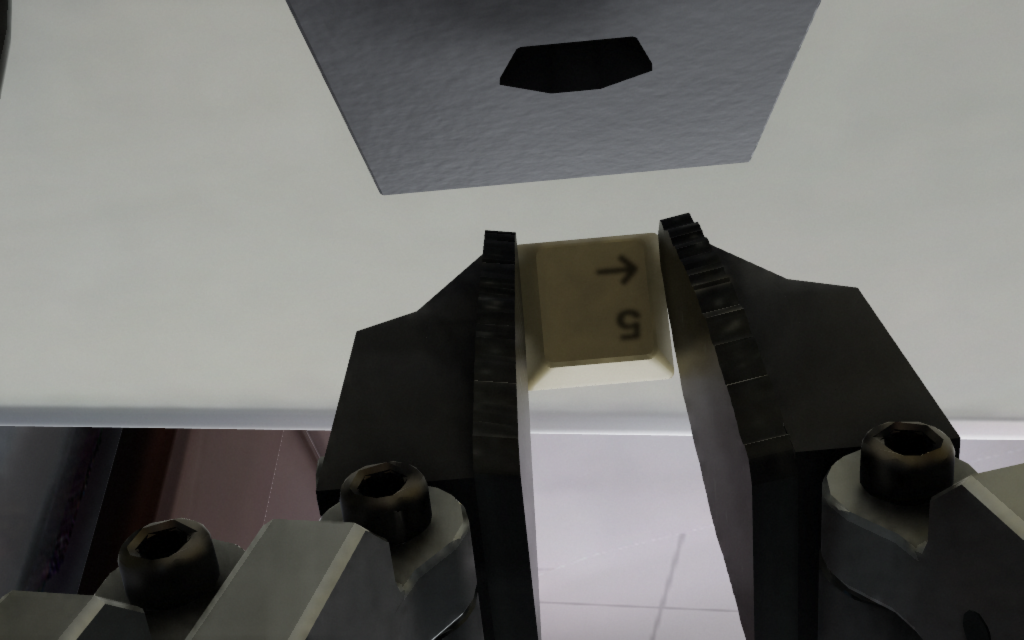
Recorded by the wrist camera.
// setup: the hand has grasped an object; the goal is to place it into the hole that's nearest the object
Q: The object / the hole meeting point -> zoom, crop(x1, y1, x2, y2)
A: crop(320, 0, 810, 490)
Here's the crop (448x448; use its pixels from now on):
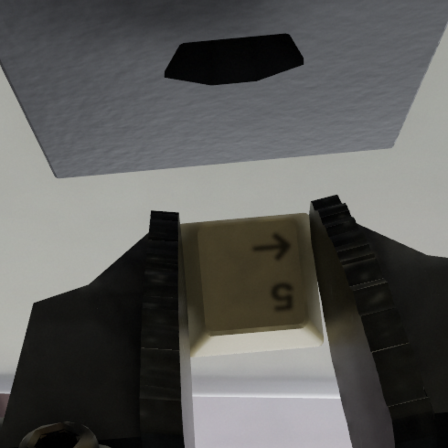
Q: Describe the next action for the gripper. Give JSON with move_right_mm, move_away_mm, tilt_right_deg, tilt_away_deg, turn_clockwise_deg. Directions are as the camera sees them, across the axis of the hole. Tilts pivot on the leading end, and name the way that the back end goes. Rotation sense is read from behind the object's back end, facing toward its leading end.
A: {"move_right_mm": 0.8, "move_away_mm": 0.6, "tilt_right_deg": 0, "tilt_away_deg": 3, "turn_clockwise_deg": 0}
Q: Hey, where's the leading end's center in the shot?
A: (242, 214)
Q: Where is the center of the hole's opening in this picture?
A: (234, 61)
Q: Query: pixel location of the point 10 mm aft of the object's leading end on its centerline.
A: (250, 291)
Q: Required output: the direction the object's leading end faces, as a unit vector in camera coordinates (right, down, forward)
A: [-0.08, -0.96, 0.27]
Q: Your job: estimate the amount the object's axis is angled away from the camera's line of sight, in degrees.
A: 70.8°
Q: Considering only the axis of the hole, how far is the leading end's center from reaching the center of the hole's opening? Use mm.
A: 20.5 mm
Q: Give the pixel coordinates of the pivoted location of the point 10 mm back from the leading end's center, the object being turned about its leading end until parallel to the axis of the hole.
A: (250, 292)
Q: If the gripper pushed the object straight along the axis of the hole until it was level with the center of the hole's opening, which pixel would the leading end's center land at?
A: (227, 60)
